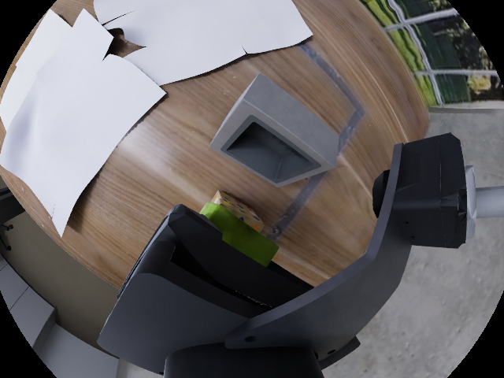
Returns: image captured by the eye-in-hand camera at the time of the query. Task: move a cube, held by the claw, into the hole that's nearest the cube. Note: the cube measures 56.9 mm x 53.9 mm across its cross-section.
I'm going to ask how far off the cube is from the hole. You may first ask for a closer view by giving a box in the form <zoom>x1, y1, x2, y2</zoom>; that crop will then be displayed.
<zoom>190, 60, 380, 250</zoom>
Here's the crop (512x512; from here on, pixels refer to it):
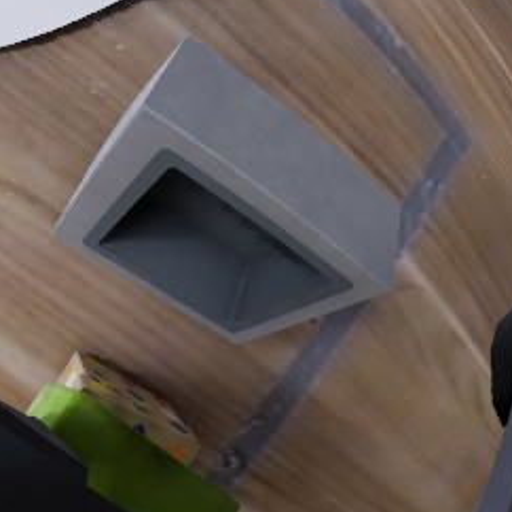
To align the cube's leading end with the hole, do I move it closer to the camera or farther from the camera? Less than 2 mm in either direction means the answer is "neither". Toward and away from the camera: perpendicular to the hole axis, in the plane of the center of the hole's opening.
closer
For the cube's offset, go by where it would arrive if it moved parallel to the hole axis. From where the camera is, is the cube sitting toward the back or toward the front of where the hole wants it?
back
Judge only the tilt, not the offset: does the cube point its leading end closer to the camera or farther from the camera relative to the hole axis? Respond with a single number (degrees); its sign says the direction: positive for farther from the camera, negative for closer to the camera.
-7.3
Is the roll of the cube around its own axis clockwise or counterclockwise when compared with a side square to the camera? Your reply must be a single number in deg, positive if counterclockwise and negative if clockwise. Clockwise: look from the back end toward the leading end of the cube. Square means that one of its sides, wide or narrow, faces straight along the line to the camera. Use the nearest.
-20.1
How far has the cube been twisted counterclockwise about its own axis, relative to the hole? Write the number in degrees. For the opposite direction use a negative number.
-0.4
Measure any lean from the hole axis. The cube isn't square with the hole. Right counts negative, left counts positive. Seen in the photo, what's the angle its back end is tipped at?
12.9°
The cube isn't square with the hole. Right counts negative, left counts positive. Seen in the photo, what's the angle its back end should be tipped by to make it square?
-12.9°
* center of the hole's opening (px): (206,260)
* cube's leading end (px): (136,437)
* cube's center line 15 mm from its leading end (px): (108,478)
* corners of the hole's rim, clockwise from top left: (171,165), (334,282), (229,325), (96,244)
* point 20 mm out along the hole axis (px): (186,312)
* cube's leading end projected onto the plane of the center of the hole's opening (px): (196,281)
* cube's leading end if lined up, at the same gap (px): (142,428)
